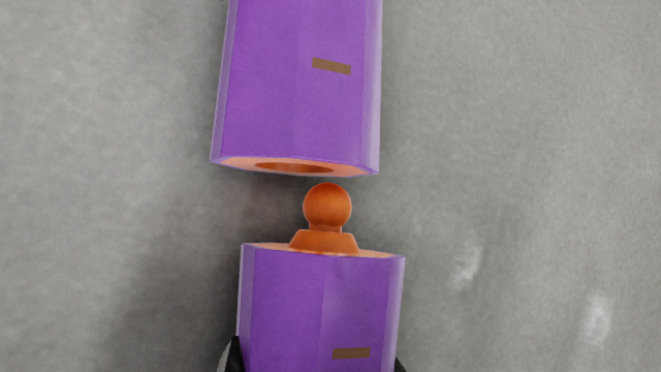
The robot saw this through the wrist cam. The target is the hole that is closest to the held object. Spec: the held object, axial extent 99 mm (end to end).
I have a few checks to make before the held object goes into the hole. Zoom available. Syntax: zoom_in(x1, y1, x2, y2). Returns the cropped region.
zoom_in(210, 140, 430, 360)
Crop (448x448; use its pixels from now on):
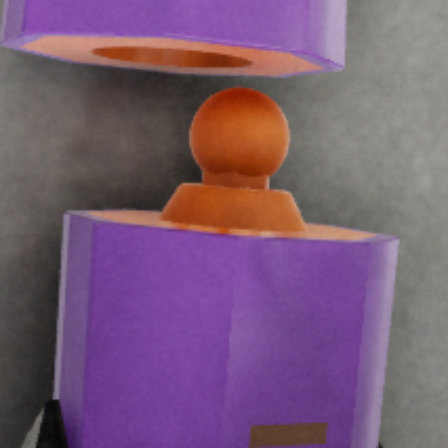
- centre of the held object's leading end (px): [243, 87]
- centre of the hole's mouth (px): [173, 57]
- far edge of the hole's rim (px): [175, 64]
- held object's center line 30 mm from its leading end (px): [221, 363]
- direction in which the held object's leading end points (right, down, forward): [0.08, -0.99, 0.08]
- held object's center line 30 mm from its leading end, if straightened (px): [223, 362]
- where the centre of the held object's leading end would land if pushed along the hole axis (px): [245, 66]
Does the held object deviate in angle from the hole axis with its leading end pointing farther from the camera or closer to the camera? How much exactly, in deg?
farther, 1°
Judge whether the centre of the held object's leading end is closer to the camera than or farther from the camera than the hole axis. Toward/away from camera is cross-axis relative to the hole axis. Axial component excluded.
farther
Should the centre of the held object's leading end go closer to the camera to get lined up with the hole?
yes
